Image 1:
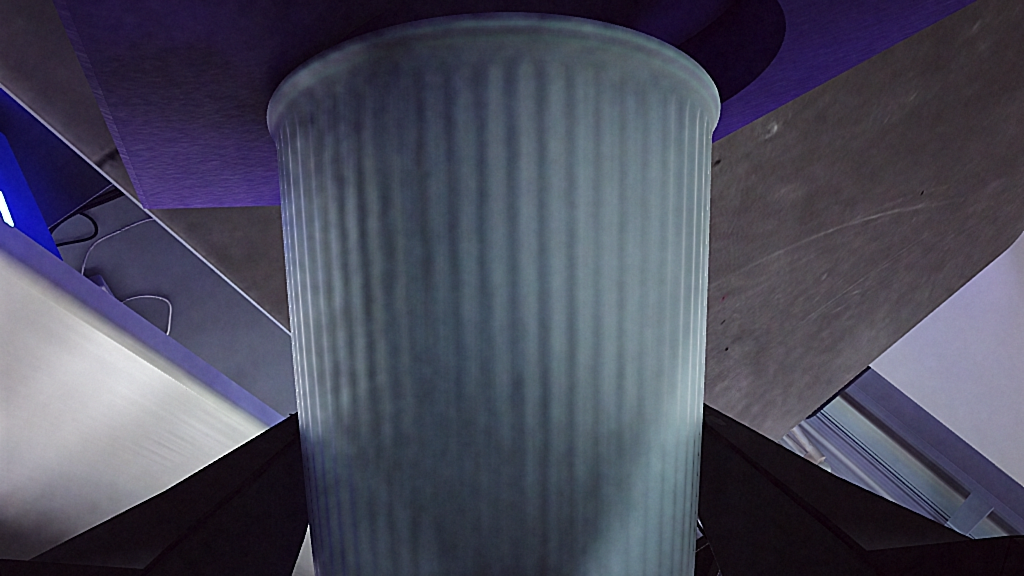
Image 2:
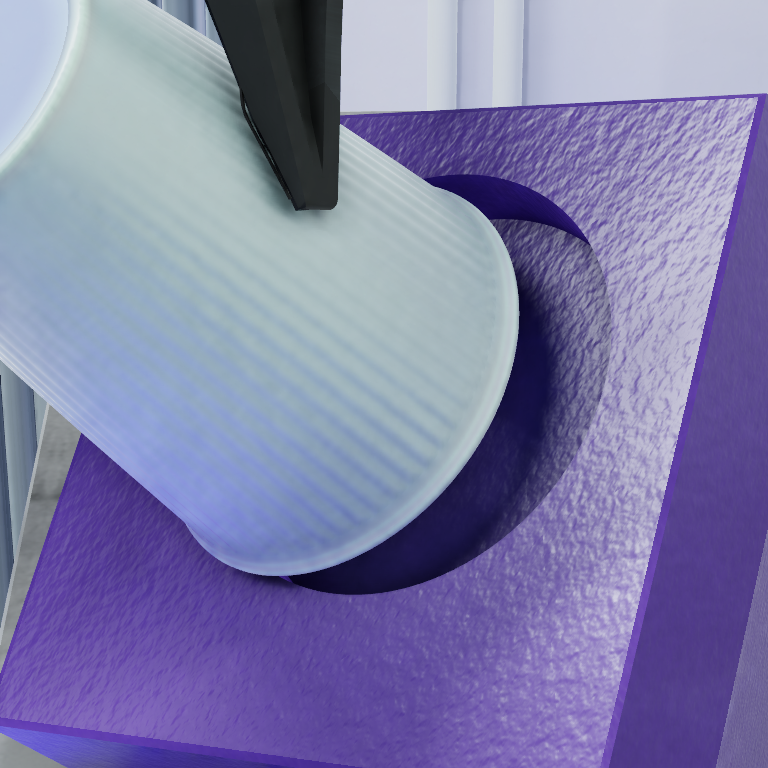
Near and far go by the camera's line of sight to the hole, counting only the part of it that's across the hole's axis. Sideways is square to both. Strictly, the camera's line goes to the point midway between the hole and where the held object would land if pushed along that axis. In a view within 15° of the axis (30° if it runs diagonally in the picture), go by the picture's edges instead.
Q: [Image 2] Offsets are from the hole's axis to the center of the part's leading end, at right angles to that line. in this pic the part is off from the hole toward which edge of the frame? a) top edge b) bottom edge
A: b

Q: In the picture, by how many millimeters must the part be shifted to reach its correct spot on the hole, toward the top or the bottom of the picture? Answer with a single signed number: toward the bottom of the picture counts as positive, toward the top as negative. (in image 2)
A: -7.9 mm

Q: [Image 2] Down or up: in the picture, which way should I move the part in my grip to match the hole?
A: up

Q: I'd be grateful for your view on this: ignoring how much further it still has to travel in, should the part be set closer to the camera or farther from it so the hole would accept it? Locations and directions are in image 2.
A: closer

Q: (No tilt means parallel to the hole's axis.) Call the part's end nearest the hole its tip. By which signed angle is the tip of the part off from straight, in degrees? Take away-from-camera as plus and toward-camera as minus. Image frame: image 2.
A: -6°
